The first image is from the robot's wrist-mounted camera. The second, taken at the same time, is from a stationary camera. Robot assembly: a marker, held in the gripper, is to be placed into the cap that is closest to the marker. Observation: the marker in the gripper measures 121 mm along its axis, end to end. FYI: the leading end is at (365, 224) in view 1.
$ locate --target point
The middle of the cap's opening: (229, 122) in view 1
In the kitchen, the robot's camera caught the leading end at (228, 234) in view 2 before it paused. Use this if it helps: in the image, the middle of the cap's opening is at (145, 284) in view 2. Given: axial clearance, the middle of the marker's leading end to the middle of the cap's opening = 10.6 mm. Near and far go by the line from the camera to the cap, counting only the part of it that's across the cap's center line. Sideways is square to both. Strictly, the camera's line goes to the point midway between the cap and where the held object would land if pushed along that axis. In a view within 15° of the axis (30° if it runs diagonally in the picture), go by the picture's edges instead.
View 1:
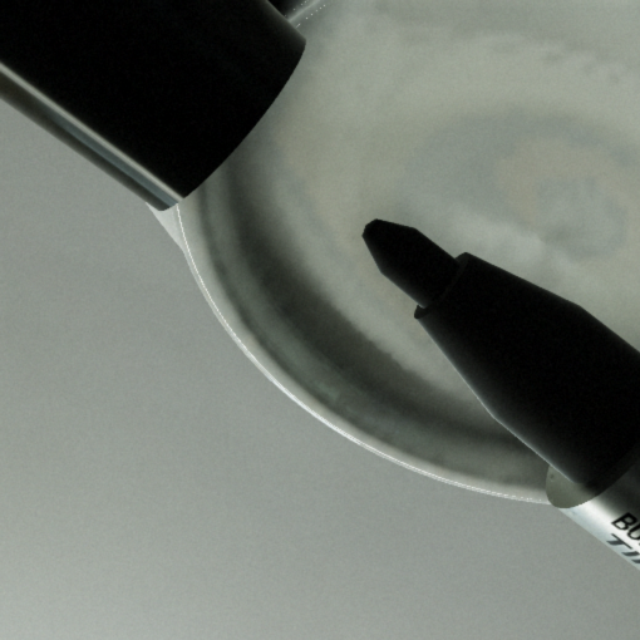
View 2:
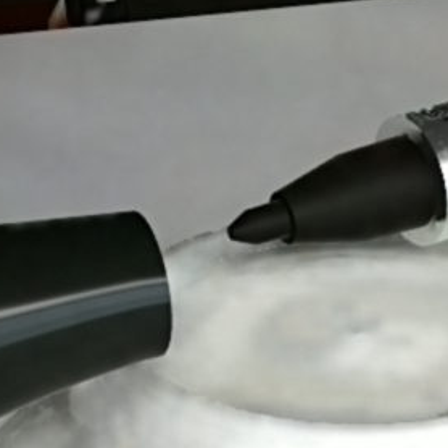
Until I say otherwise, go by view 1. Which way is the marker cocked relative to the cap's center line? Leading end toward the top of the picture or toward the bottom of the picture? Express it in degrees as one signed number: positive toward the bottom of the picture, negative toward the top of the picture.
1
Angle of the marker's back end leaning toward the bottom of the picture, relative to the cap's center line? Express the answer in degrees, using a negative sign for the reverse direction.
-1
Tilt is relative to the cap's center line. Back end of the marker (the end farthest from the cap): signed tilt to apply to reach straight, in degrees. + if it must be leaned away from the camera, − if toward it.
7°
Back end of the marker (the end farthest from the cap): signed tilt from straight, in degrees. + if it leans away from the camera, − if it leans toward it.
-7°
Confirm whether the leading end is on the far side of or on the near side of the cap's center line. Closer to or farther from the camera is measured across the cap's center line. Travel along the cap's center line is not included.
Near side
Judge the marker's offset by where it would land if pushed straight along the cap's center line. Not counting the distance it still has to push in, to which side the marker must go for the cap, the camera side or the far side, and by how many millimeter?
To the far side, 4.0 mm.
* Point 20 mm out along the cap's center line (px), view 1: (445, 299)
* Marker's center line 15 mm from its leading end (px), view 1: (527, 354)
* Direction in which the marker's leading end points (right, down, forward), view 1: [-0.71, -0.58, -0.39]
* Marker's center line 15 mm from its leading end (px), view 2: (345, 200)
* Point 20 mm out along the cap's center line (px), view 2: (318, 253)
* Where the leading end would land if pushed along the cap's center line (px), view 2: (134, 249)
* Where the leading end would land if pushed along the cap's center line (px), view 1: (243, 123)
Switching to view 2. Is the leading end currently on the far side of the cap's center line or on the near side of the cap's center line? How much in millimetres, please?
1.6 mm to the far side
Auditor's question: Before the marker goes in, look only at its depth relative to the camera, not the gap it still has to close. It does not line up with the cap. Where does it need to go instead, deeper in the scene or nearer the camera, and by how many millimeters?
Nearer the camera, 1.6 mm
